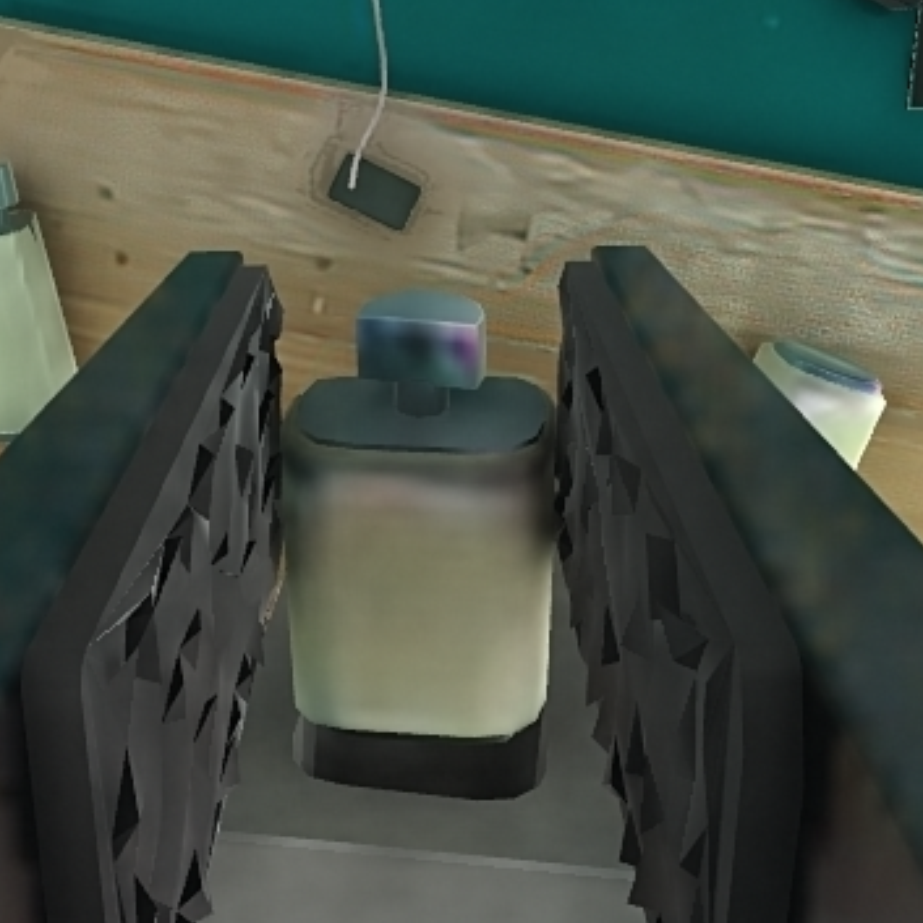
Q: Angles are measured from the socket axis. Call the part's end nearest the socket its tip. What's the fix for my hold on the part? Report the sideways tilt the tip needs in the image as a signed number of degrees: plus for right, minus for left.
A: -4°
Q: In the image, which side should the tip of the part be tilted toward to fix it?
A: Left
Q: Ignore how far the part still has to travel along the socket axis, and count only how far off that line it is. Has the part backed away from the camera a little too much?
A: No
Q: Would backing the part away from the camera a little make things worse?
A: No
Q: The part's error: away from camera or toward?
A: Toward the camera.
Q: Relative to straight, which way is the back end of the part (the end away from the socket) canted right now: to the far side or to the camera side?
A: Camera side
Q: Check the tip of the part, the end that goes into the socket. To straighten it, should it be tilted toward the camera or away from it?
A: Toward the camera
